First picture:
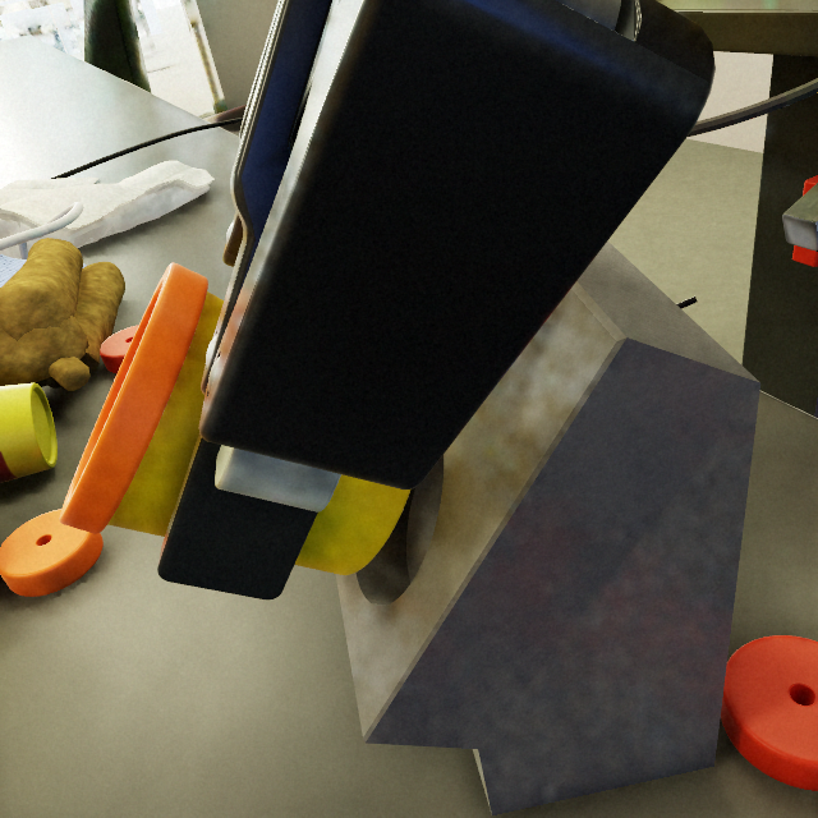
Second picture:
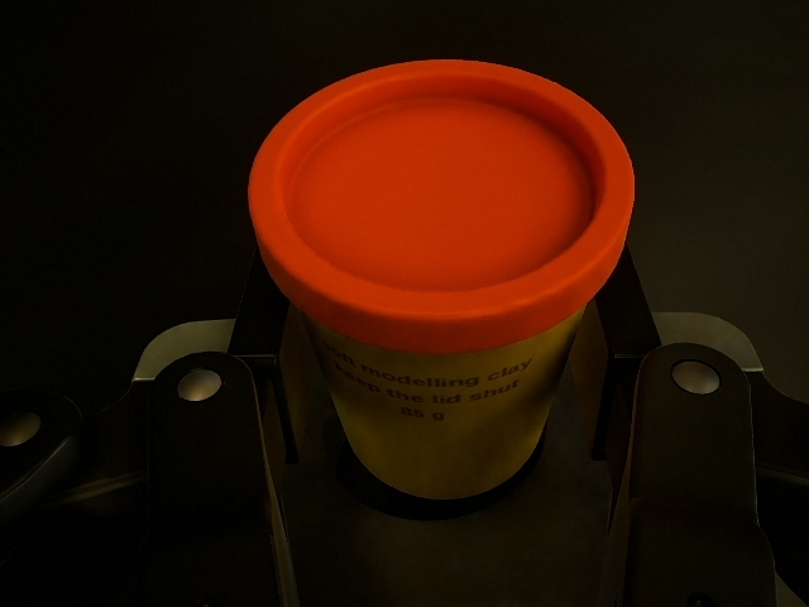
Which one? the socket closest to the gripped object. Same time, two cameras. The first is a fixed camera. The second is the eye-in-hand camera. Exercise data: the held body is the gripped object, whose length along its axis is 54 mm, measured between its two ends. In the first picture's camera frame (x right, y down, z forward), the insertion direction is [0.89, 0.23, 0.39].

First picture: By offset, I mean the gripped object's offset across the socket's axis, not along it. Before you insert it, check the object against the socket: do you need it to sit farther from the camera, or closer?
Closer
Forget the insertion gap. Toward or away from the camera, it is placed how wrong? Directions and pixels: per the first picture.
Too far away from the camera
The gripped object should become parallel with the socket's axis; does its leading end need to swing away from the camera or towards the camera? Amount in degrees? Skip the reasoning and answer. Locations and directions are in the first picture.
1.0 degrees towards
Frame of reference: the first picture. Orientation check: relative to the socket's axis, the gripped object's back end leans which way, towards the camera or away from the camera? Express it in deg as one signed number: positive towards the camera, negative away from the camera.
1.0
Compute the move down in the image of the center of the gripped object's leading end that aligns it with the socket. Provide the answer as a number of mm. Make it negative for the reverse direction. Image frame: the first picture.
1.9
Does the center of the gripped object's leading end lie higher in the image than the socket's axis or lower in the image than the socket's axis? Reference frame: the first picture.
Higher
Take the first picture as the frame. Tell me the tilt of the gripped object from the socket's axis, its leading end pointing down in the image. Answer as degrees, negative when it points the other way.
8.7
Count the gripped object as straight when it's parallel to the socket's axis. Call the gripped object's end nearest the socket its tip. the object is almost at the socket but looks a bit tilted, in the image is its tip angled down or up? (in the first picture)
its tip is angled down.
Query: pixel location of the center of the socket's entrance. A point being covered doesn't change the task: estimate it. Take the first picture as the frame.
(394, 502)
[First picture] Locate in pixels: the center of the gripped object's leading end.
(372, 488)
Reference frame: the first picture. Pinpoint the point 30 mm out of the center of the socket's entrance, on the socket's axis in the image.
(255, 475)
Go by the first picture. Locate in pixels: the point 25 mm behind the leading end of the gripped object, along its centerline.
(263, 447)
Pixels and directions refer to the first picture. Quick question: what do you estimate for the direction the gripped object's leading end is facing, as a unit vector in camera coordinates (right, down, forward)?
[0.85, 0.37, 0.38]
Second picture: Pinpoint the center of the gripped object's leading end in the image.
(442, 404)
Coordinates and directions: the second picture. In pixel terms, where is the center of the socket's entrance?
(433, 419)
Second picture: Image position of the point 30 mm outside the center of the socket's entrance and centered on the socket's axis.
(416, 296)
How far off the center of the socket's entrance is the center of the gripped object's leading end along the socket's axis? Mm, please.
4.9 mm
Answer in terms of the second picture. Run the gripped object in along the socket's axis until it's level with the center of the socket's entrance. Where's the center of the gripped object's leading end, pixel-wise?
(444, 422)
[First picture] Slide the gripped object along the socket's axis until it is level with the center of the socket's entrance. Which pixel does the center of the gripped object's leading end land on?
(393, 493)
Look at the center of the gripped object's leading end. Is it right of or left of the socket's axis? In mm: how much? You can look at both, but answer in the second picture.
2.1 mm right
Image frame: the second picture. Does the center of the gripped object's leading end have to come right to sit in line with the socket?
No
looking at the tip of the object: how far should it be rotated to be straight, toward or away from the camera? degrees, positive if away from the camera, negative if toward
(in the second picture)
-8.0°
